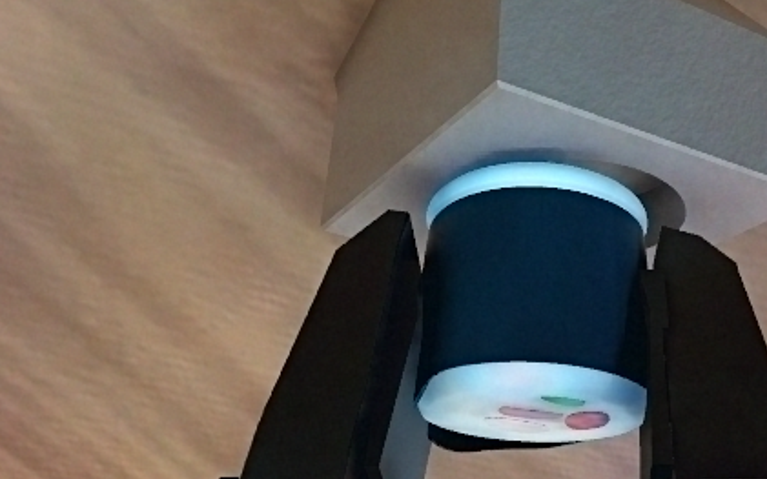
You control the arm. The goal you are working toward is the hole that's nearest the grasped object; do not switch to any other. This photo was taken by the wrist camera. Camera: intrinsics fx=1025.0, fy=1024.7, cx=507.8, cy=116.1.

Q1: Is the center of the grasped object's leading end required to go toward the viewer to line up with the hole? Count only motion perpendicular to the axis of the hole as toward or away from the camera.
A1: No

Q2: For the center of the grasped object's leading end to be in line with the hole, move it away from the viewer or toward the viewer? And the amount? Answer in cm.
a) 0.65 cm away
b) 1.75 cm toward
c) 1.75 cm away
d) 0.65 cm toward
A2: a

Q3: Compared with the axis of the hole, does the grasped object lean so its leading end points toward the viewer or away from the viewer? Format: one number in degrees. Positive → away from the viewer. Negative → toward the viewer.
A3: 0
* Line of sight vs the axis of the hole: 66°
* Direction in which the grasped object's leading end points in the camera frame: [0.04, -0.87, 0.49]
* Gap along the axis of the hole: 0.26 cm
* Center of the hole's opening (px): (575, 213)
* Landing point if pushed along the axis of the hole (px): (538, 194)
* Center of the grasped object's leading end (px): (537, 210)
